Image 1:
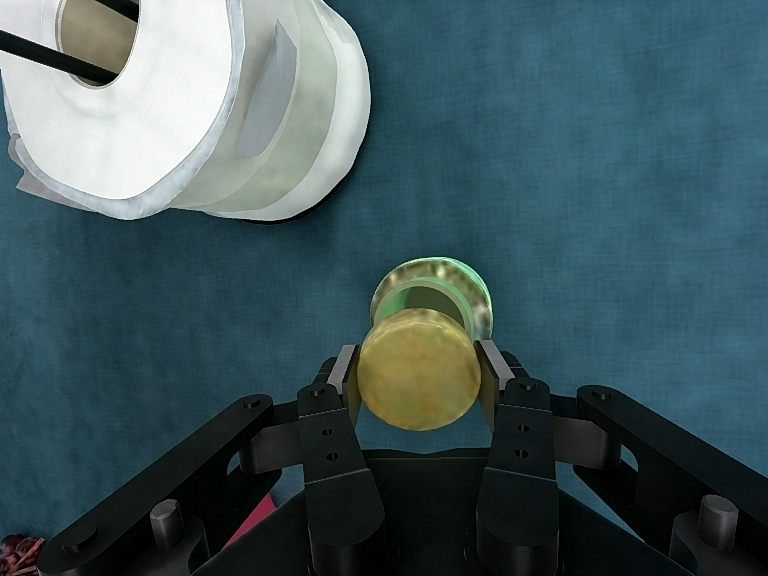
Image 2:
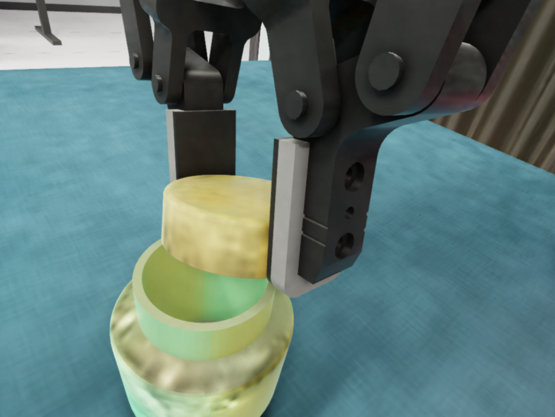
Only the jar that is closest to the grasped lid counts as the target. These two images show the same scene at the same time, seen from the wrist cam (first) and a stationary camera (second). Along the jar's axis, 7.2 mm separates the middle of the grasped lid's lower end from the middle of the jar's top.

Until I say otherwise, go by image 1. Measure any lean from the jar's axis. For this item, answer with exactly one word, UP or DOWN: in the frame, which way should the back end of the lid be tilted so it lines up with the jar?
UP
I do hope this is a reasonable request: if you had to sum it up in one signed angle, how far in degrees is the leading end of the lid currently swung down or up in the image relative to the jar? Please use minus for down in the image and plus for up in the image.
+11°
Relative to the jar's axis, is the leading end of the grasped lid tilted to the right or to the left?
Left
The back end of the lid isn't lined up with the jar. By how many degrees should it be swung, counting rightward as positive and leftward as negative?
-13°
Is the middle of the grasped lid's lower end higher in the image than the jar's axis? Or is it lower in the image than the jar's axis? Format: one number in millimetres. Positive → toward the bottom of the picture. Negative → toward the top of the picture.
11.5
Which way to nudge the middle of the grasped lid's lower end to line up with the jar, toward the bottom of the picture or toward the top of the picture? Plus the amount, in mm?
11.5 mm up
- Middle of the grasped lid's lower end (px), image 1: [417, 360]
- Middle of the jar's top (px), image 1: [420, 329]
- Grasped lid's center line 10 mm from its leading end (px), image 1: [417, 373]
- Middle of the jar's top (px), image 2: [207, 270]
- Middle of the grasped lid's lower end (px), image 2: [241, 240]
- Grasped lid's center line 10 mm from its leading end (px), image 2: [245, 209]
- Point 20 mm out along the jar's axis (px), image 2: [209, 217]
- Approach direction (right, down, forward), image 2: [-0.13, 0.81, 0.57]
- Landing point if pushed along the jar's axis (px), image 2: [240, 257]
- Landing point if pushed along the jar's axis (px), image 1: [420, 355]
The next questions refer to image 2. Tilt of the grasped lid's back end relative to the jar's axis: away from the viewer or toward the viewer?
Away
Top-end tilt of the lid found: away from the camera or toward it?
The top end is tilted 17° away from the camera.
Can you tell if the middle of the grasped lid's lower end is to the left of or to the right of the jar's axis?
Right
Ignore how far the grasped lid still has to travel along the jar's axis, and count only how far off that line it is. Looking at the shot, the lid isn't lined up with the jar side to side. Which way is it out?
Right
